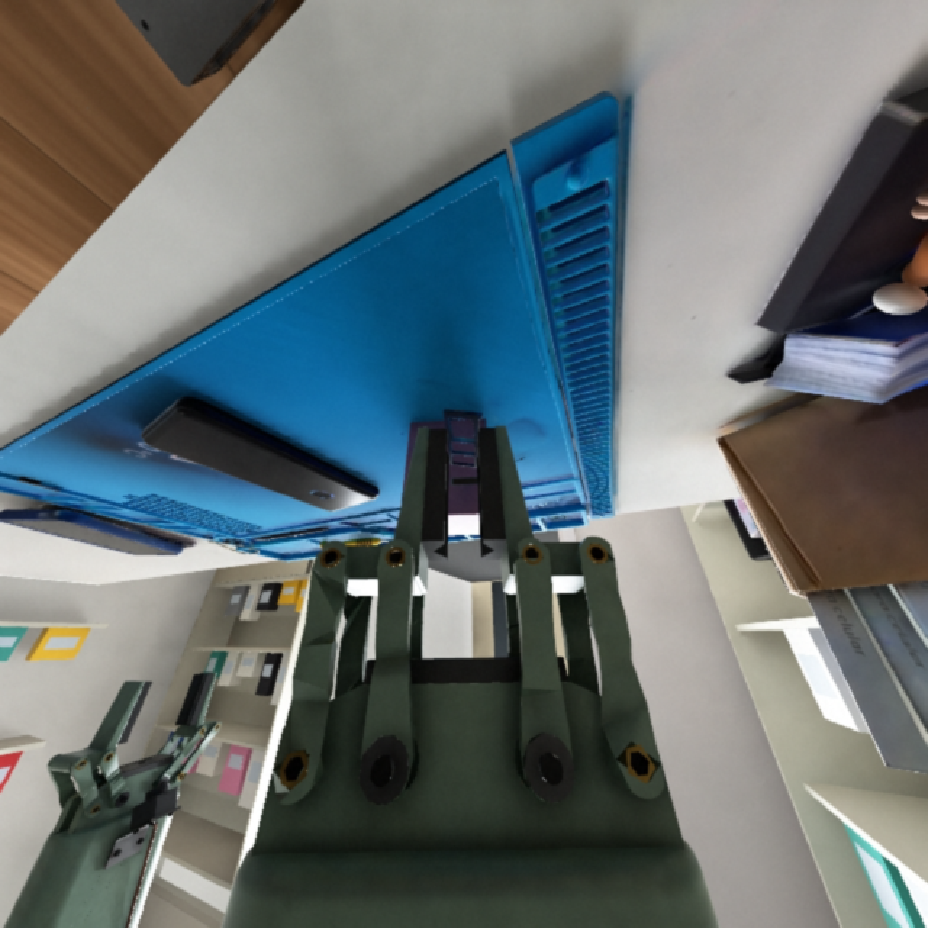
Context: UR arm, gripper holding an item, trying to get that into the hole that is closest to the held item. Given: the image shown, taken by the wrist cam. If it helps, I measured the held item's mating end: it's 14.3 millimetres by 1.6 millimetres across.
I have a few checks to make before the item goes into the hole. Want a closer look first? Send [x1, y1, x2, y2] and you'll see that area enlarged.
[430, 380, 580, 530]
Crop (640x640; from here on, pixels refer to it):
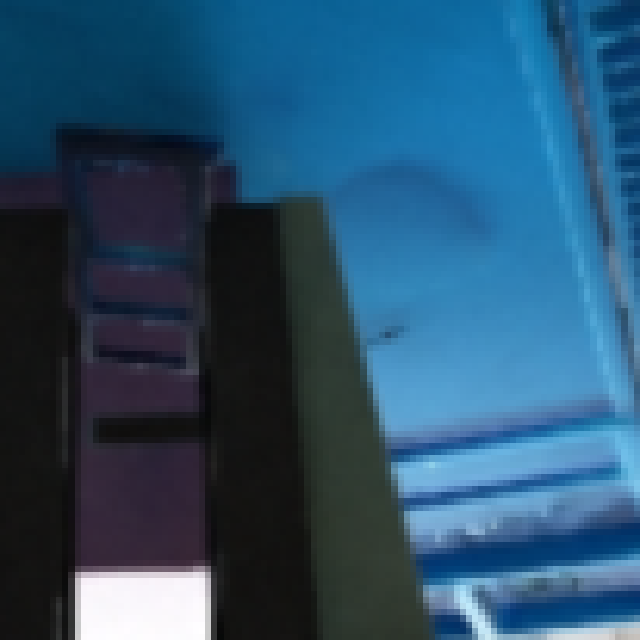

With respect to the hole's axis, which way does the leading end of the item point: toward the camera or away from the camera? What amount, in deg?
toward, 4°

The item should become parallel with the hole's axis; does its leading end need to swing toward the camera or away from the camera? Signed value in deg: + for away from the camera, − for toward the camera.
+4

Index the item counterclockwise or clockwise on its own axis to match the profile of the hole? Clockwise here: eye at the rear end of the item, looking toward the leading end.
counterclockwise

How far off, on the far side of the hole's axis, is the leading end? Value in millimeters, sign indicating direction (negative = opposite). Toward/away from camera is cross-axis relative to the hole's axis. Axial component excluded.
-6.9

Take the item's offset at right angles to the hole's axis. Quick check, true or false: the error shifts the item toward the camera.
True

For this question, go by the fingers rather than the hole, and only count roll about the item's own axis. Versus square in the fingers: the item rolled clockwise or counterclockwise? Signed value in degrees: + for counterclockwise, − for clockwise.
-10

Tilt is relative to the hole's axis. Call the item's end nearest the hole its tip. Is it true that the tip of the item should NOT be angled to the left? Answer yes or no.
yes

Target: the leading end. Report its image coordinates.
x=142, y=362

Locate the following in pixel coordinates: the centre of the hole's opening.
x=156, y=428

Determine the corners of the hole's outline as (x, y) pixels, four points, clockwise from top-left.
x=95, y=417, x=216, y=412, x=217, y=440, x=94, y=445

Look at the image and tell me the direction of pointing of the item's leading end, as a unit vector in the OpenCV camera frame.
[0.04, 0.56, 0.83]

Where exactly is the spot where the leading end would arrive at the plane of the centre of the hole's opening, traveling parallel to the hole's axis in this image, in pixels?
x=163, y=472

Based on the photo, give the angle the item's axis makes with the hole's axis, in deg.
5°
